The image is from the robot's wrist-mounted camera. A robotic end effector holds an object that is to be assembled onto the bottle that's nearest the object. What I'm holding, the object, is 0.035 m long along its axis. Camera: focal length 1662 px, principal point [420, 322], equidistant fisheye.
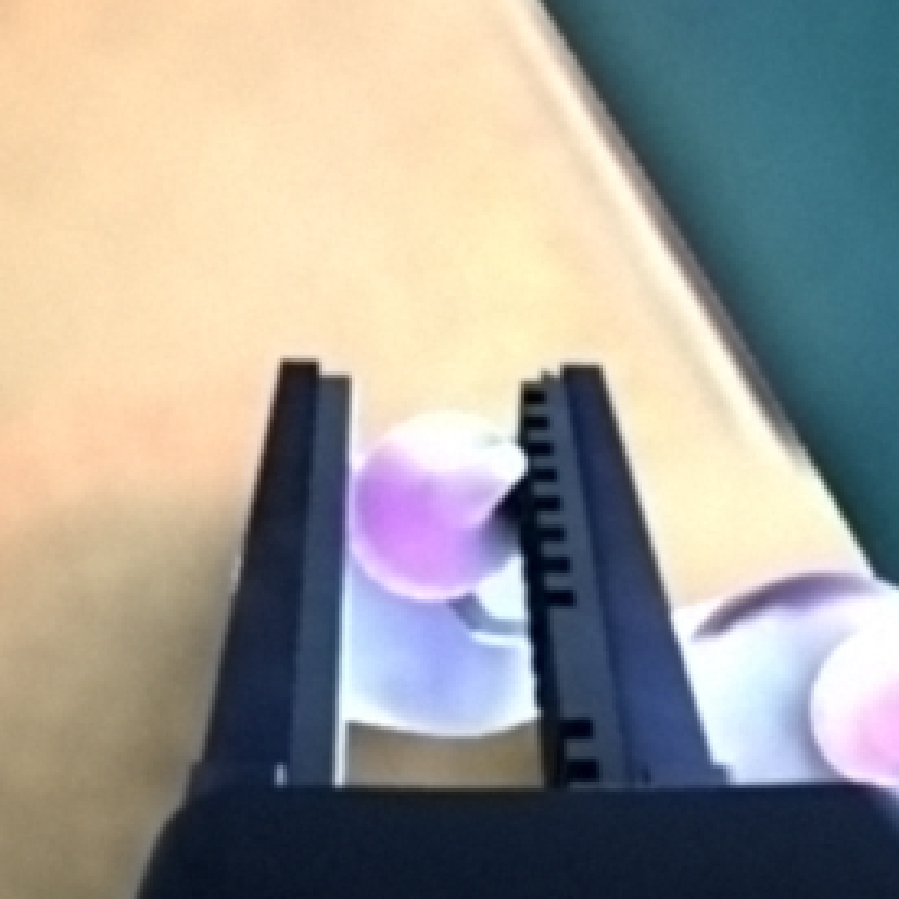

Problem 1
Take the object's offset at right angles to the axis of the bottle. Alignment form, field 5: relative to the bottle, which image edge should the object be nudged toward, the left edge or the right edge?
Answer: Right edge

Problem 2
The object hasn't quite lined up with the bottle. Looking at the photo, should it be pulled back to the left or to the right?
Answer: It should be pulled back to the right.

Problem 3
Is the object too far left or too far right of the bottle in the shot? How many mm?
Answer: Left, 9 mm

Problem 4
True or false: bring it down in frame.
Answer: True

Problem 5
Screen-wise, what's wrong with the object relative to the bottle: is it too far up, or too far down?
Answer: It's too far up on the screen.
